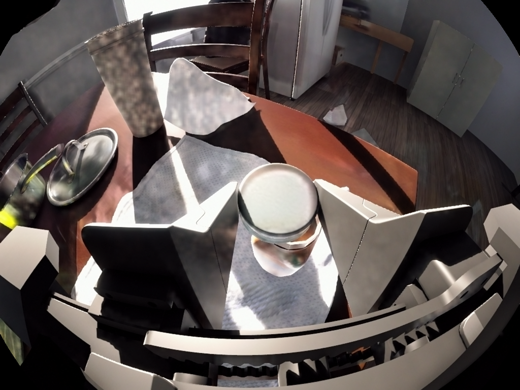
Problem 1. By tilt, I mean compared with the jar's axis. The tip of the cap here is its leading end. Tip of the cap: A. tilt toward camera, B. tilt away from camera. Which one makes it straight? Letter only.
A

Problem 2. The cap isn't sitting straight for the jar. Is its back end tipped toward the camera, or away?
Toward

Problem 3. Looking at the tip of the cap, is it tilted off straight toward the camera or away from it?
Away

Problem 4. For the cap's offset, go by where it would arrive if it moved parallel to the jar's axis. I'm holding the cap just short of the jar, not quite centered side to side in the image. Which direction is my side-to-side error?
Leftward.

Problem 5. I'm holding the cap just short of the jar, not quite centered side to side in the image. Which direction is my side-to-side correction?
Rightward.
